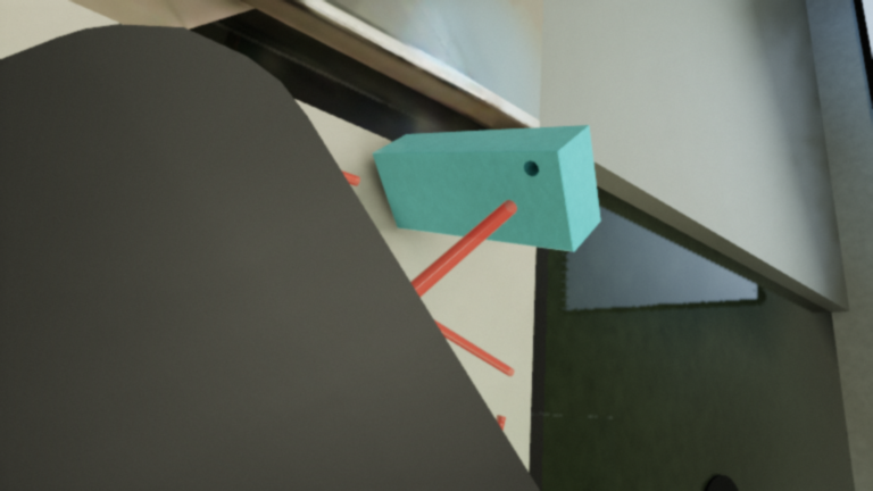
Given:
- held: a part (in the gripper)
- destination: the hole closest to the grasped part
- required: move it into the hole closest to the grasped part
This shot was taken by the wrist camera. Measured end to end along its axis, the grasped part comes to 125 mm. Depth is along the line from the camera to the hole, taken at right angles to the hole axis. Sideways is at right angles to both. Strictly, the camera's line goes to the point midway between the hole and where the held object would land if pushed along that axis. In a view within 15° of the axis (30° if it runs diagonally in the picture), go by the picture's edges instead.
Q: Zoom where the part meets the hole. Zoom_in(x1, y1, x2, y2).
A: zoom_in(460, 120, 600, 260)
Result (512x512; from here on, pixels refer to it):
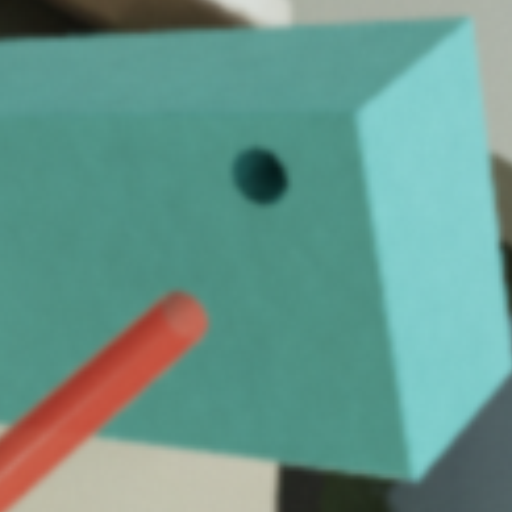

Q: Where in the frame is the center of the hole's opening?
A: [259, 176]

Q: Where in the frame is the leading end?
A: [184, 315]

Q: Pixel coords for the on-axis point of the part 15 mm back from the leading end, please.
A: [93, 394]

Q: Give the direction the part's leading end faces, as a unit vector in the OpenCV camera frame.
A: [0.65, -0.54, 0.53]

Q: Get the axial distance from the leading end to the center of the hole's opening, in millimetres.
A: 27.0

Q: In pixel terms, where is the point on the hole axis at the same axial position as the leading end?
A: [126, 286]

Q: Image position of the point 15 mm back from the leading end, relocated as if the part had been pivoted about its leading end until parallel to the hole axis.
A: [100, 388]

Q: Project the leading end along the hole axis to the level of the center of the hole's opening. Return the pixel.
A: [314, 201]

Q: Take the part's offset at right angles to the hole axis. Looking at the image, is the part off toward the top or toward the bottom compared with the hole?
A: It's off toward the bottom of the image.

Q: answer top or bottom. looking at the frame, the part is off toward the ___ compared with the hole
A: bottom

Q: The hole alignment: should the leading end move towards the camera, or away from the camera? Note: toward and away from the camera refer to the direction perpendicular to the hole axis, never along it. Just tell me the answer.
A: away

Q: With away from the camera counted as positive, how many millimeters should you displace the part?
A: 3.4 mm

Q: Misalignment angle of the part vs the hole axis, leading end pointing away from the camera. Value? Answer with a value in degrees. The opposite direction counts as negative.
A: -5

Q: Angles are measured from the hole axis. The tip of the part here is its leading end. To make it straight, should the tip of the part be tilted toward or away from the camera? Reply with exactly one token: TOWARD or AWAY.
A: AWAY
